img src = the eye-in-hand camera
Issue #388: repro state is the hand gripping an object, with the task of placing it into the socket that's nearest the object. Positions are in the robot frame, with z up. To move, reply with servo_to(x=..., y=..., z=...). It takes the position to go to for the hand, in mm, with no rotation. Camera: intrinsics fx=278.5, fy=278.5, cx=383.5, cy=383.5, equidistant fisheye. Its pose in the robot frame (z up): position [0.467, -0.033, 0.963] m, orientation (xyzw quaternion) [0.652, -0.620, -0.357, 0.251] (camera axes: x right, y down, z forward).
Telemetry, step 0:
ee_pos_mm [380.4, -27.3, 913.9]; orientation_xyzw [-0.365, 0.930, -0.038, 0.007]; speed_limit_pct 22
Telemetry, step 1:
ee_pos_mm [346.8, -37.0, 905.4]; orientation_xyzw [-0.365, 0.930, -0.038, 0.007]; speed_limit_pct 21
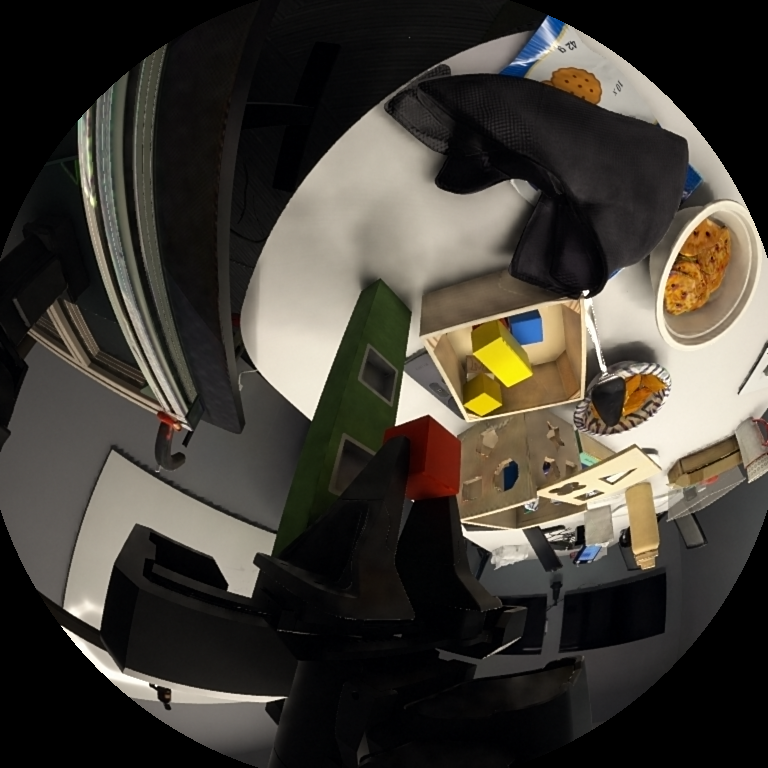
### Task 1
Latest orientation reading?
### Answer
[-0.365, 0.930, -0.038, 0.007]
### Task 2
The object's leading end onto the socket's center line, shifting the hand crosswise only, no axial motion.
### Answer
servo_to(x=348.0, y=-36.0, z=906.1)
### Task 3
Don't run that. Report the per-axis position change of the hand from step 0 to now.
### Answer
[-33.6, -9.7, -8.5]
